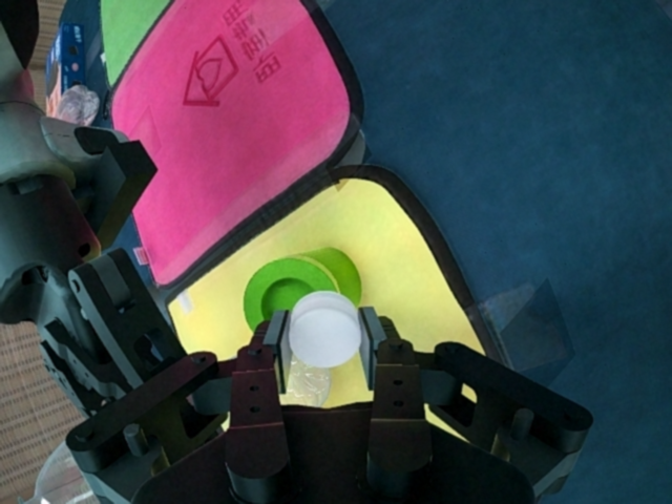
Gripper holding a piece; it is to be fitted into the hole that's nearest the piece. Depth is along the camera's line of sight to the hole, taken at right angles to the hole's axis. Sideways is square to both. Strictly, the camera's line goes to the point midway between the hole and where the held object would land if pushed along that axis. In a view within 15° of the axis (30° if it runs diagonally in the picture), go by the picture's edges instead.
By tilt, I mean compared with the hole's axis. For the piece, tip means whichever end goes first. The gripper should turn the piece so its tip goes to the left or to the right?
So the tip goes to the right.
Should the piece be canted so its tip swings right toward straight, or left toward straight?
Right
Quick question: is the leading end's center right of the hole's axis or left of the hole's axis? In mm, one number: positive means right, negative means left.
18
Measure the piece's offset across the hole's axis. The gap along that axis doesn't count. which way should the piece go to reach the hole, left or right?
left
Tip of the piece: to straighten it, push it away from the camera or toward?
Away
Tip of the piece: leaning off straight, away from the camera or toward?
Toward
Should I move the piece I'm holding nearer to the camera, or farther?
I should move it farther.
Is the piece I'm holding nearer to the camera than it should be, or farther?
It's nearer than it should be.
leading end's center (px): (324, 320)
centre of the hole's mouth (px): (290, 307)
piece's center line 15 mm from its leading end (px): (325, 338)
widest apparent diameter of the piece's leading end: 67 px
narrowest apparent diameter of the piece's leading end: 57 px
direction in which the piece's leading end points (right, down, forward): [-0.05, -0.34, 0.94]
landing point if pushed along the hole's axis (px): (327, 307)
